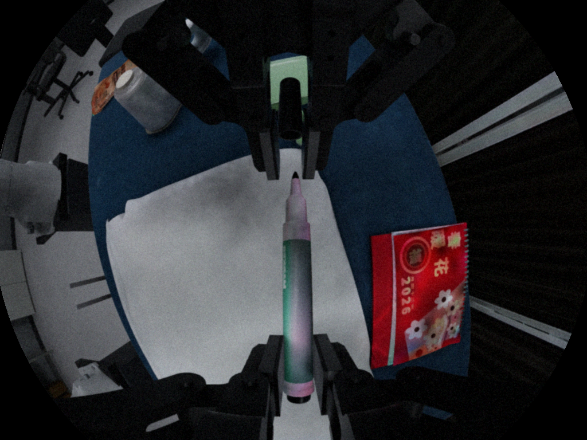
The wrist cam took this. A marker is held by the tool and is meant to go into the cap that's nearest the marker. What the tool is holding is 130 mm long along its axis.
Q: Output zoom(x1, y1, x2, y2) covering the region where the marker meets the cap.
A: zoom(250, 110, 360, 220)
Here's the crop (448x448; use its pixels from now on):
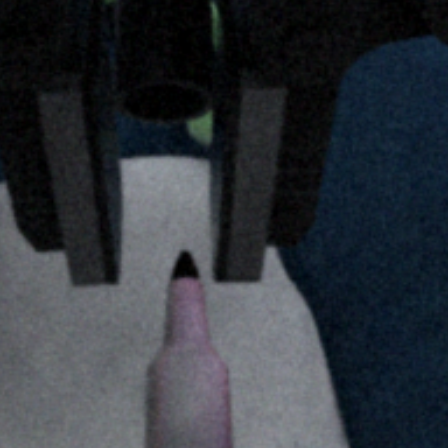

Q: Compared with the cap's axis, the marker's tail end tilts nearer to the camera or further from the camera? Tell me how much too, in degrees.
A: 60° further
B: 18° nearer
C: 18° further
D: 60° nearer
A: B

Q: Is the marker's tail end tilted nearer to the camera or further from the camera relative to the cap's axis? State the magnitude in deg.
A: Nearer, 18°

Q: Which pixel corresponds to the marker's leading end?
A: (184, 253)

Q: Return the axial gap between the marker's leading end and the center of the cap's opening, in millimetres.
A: 22.4 mm

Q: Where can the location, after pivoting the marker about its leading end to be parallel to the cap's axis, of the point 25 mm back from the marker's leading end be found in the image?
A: (186, 419)

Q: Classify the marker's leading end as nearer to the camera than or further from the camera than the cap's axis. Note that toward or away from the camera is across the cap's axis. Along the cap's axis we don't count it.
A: Further

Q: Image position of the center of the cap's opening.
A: (164, 102)

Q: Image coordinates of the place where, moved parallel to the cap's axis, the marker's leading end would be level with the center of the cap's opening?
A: (183, 118)

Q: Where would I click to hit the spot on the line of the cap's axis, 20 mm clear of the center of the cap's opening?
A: (165, 226)
